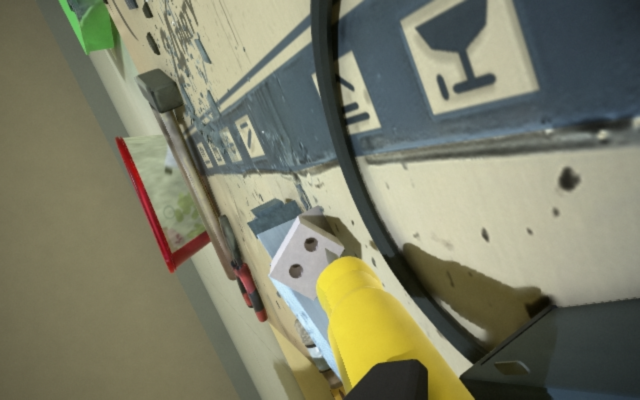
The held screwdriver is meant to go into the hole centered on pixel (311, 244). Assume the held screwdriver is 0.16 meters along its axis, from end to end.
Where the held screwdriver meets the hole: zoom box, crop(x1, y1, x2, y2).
crop(270, 200, 370, 300)
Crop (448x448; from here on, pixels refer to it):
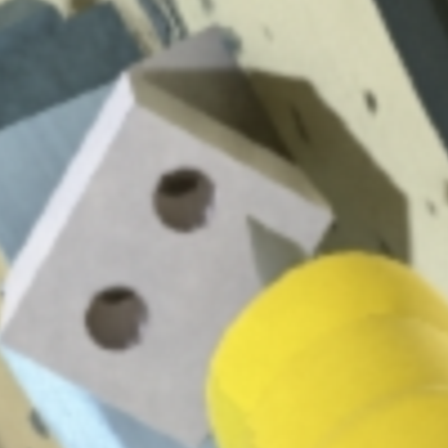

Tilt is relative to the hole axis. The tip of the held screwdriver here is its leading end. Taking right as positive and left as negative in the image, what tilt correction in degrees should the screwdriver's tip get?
3.6°

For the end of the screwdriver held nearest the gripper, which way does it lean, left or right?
right

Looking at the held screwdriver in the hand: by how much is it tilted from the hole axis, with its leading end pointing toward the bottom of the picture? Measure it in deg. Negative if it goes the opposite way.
-7.4

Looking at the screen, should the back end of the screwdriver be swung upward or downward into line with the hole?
upward
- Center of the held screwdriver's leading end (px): (264, 232)
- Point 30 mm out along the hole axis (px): (200, 241)
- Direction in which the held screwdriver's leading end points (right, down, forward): [-0.14, -0.19, 0.97]
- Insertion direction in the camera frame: [-0.08, -0.06, 1.00]

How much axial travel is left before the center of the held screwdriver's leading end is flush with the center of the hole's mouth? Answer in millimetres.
Hard to tell from nearly end-on: probably 11 to 38 mm. A look from the side would settle it.
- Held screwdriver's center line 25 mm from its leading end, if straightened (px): (288, 274)
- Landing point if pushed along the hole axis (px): (244, 197)
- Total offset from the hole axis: 7.7 mm
